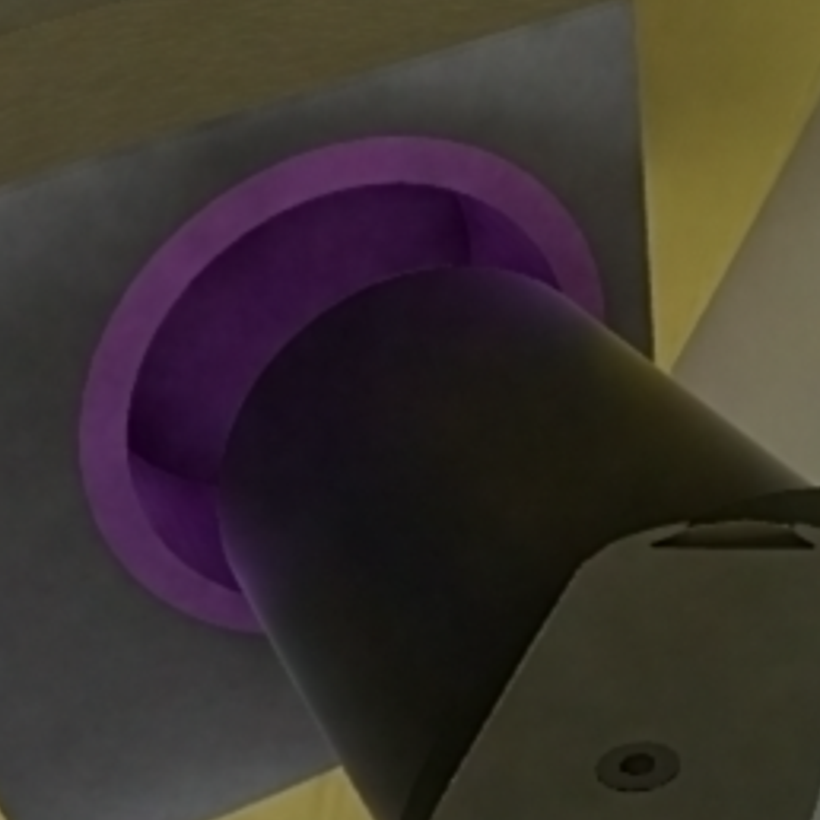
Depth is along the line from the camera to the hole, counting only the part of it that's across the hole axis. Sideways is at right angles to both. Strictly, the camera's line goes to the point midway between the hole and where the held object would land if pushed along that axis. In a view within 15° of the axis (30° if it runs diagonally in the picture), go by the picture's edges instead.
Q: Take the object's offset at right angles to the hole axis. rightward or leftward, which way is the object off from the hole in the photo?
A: rightward
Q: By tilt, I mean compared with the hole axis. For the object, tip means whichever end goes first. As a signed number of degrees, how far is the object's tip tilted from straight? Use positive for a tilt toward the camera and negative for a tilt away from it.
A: -5°
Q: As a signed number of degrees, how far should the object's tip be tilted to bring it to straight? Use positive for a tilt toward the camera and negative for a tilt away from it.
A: +5°
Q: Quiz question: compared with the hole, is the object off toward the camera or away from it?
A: Away from it
